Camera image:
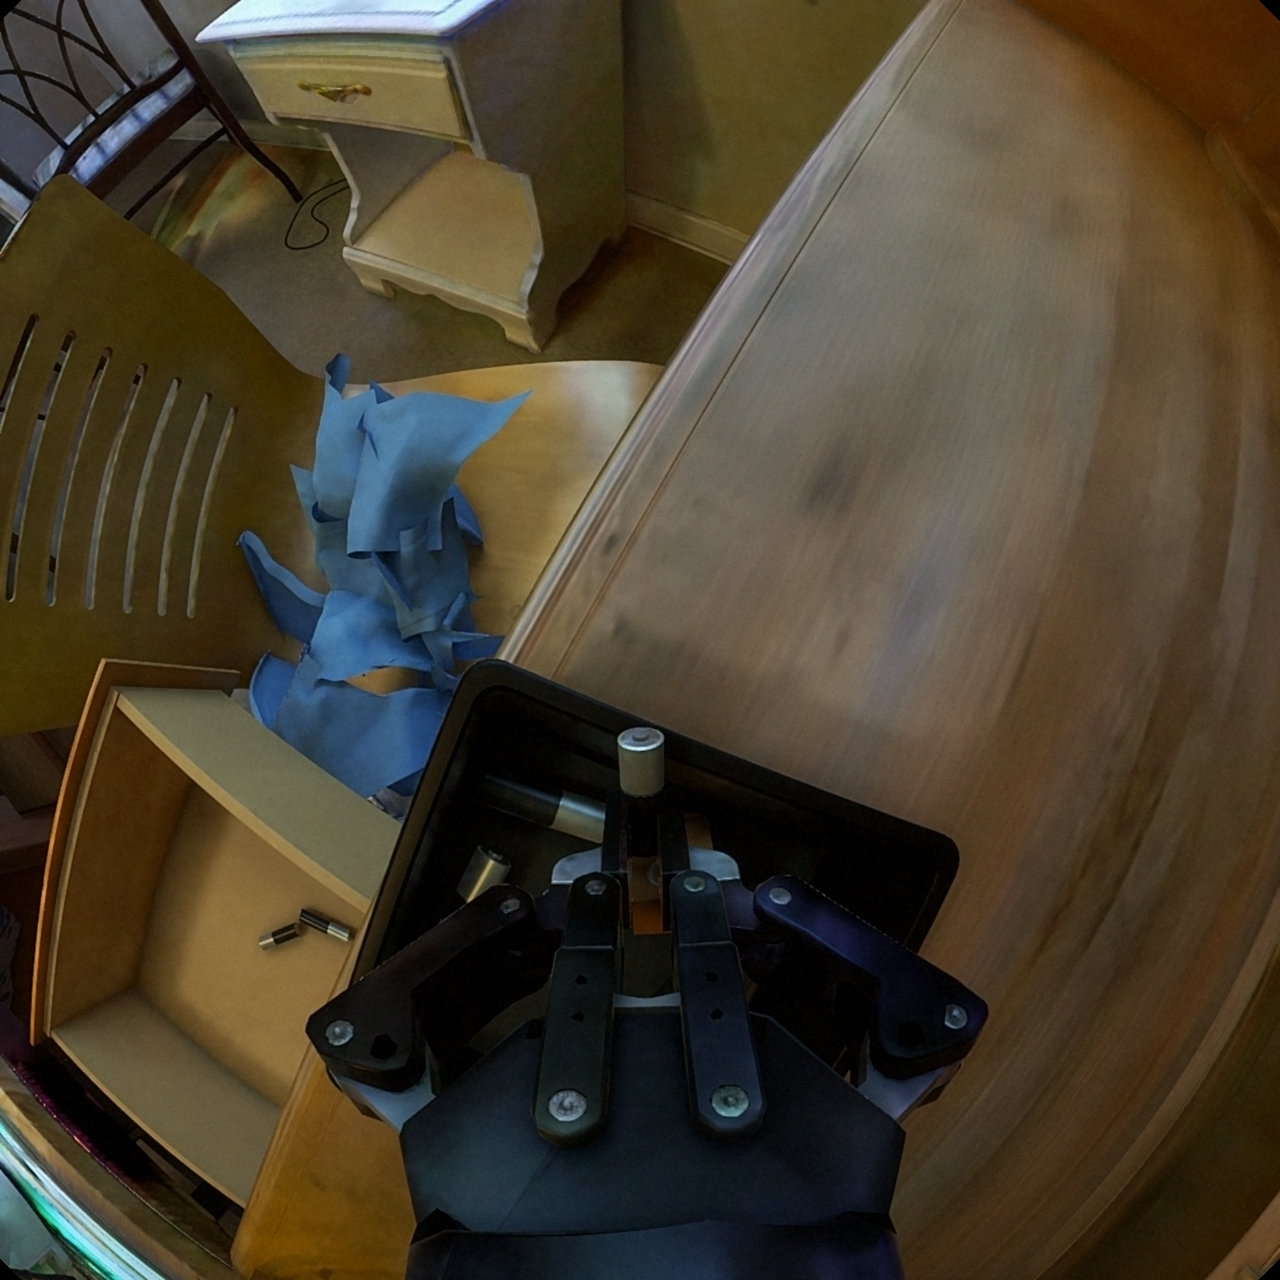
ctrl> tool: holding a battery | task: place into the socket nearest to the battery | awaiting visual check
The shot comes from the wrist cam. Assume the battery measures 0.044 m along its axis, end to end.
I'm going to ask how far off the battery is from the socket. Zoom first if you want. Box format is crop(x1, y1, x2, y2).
crop(560, 760, 740, 940)
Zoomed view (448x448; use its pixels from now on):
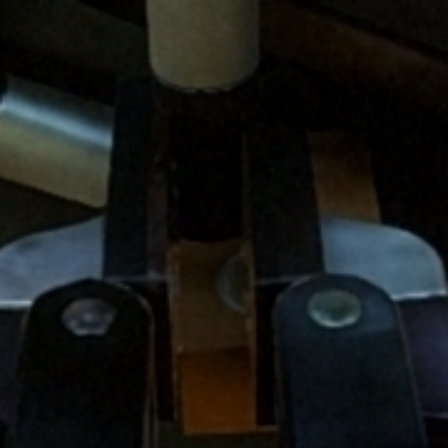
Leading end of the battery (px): (211, 217)
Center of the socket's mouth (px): (280, 280)
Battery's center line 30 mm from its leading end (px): (204, 35)
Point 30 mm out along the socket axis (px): (282, 114)
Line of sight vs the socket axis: 38°
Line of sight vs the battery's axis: 41°
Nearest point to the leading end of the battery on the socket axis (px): (281, 230)
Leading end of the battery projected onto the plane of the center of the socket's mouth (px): (213, 267)

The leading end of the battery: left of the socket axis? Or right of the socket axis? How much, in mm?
Left, 8 mm

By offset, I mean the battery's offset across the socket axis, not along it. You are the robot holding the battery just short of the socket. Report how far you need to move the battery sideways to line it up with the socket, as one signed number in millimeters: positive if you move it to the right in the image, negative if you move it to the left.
+8 mm

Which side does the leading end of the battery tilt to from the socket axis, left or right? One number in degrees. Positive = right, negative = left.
0

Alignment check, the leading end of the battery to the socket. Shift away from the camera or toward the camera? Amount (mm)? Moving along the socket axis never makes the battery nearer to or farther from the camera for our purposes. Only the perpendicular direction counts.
Toward, 2 mm

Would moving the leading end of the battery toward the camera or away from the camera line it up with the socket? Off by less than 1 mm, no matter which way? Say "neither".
Toward
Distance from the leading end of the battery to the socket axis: 9 mm
